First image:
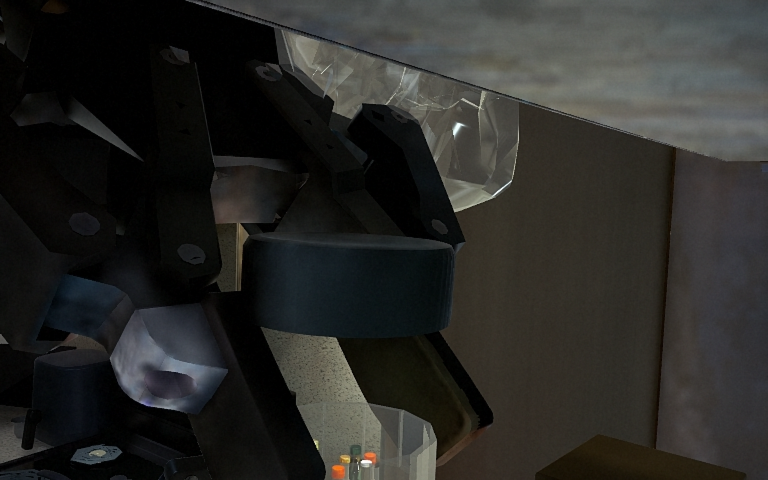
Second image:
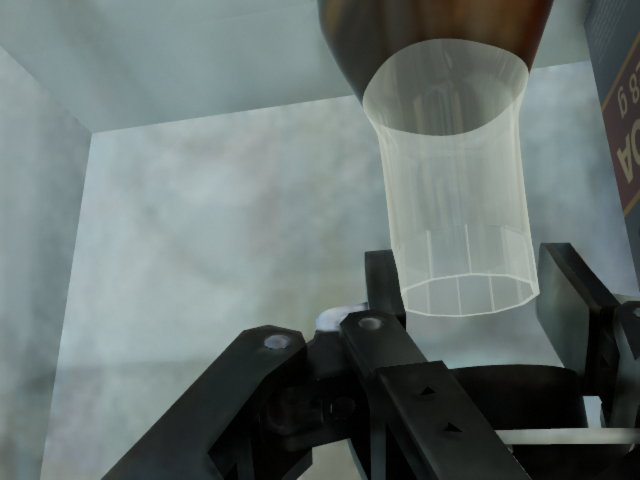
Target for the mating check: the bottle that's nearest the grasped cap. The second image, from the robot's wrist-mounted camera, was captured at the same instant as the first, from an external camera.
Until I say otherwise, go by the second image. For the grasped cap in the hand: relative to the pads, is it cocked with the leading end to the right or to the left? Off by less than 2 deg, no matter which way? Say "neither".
neither
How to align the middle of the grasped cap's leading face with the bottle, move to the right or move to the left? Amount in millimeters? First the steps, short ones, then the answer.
Leading end at (484, 382), bottle at (465, 297)
Gap along the axis ≈ 21.4 mm
Pushed straight on, it lands at (475, 293)
Its miss has a component of 10.6 px to the right
Scale that way ≈ 4.18 px/mm
Offset = 10.6 / 4.18 = 2.5 mm
So: Left, 2.5 mm
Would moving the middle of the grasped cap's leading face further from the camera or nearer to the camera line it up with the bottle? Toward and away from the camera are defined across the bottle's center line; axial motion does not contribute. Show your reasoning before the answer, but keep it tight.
The second image: leading end at (484, 382), bottle at (465, 297)
The first image: leading end at (345, 316), bottle at (344, 429)
Let g be the gap along the axis, d the offset away from the second image's camera, and s the offset to the right in the second image
s ≈ 2.5 mm
In the second image it looks 19.7 mm out along the axis: 0.96 g + 0.29 d = 19.7
In the first image it looks -0.6 mm across the axis (right is positive): 0.79 d + 0.61 s = -0.6
Solving: g = 21.3 mm, d = -2.7 mm
So: Further
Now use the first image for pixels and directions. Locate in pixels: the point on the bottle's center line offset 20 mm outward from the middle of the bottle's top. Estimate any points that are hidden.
(348, 327)
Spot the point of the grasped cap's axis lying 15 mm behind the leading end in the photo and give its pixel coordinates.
(349, 240)
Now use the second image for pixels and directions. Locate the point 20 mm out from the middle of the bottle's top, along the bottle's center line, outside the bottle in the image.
(473, 378)
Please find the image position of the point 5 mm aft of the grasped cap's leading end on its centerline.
(487, 404)
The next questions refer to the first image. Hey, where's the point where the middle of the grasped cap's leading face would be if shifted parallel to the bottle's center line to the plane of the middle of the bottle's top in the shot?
(341, 422)
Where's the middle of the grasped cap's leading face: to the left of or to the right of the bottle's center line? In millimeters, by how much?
Left, 0.6 mm
